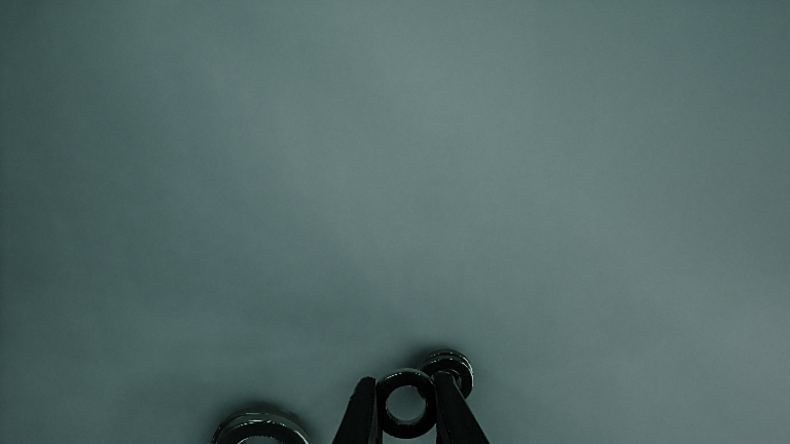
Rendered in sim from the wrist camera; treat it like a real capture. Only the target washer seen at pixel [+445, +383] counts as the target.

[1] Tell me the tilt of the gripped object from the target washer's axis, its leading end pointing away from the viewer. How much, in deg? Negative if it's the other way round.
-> 11
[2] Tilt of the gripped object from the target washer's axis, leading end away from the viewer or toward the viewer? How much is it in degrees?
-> away, 11 deg
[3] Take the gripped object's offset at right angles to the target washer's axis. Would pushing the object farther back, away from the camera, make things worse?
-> No
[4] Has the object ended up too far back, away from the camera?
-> No
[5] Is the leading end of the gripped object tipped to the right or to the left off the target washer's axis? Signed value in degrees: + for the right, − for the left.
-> -1
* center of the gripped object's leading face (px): [406, 401]
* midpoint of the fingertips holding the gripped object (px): [405, 389]
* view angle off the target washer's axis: 41 deg
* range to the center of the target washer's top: 12.4 cm
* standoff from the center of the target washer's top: 16.3 mm
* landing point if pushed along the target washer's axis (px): [403, 363]
